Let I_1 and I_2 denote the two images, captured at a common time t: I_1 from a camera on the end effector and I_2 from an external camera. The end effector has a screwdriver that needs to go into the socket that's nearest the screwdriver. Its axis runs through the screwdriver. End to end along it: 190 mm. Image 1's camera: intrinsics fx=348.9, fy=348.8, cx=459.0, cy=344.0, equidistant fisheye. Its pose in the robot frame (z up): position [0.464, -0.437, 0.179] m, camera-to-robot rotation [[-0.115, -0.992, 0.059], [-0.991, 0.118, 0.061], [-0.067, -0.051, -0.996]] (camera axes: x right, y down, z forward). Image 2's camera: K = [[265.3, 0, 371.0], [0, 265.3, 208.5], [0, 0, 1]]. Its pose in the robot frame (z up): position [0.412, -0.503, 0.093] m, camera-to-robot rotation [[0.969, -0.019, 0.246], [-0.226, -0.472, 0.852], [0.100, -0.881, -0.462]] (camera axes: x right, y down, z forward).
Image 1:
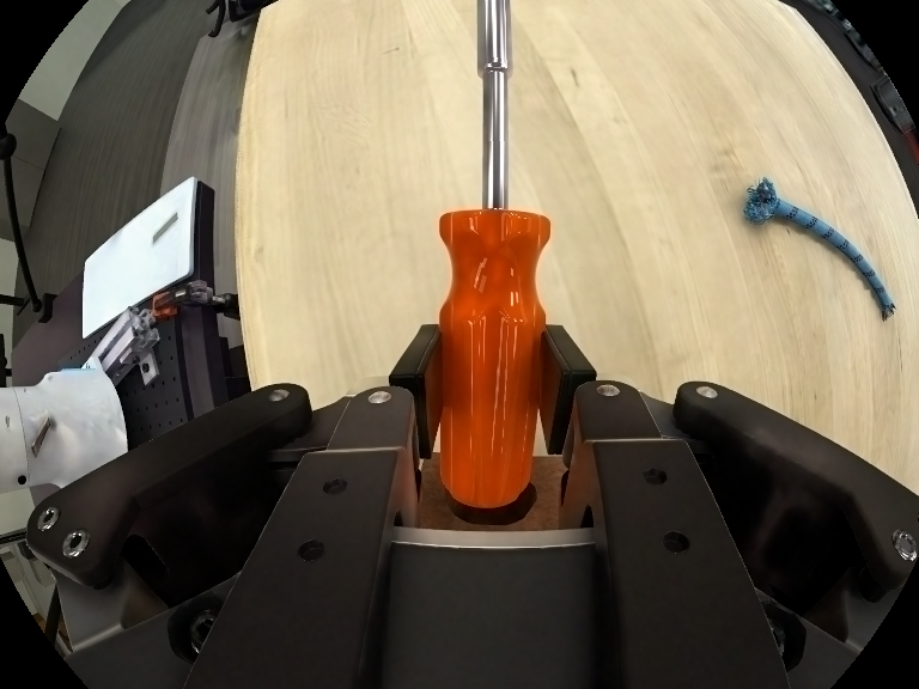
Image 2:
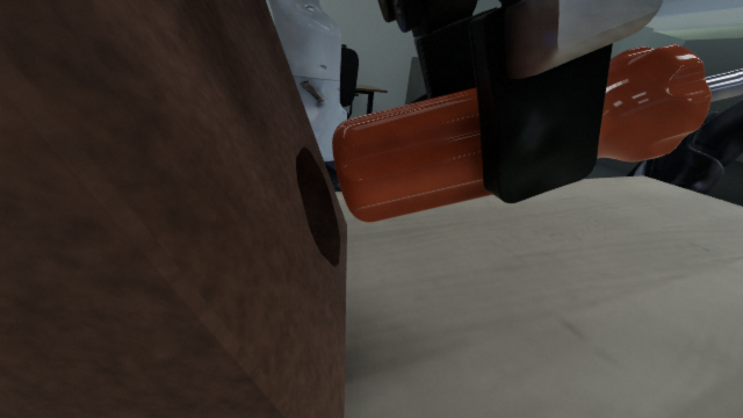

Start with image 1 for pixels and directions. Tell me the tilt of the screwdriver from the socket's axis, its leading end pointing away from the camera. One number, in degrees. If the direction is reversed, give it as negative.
-2

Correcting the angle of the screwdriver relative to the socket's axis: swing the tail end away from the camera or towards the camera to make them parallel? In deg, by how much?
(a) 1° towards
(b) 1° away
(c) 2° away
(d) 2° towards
d

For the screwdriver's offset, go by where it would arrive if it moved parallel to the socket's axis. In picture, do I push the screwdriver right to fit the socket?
Yes

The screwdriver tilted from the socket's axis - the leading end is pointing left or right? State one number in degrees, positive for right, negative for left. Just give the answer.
0

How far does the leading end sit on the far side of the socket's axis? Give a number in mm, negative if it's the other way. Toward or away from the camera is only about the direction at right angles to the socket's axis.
-6

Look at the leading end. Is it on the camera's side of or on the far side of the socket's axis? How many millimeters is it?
6 mm to the camera's side

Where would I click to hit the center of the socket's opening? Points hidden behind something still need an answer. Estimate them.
(489, 492)

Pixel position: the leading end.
(484, 487)

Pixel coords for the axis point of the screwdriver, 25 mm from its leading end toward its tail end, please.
(488, 423)

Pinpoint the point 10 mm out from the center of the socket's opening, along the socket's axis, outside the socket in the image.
(491, 471)

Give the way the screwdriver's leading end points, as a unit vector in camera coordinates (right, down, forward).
[-0.01, 0.96, 0.27]

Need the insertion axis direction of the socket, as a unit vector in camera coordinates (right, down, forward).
[-0.02, 0.95, 0.30]

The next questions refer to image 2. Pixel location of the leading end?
(341, 176)

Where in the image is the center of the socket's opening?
(321, 206)

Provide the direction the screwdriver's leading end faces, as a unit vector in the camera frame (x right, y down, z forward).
[-0.97, 0.23, 0.03]

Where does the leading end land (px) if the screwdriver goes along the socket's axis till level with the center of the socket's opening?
(314, 183)

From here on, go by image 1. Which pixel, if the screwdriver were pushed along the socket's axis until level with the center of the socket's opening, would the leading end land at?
(483, 503)

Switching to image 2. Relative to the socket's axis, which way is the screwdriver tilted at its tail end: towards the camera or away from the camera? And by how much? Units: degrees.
1° away

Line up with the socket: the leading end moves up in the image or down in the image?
Down
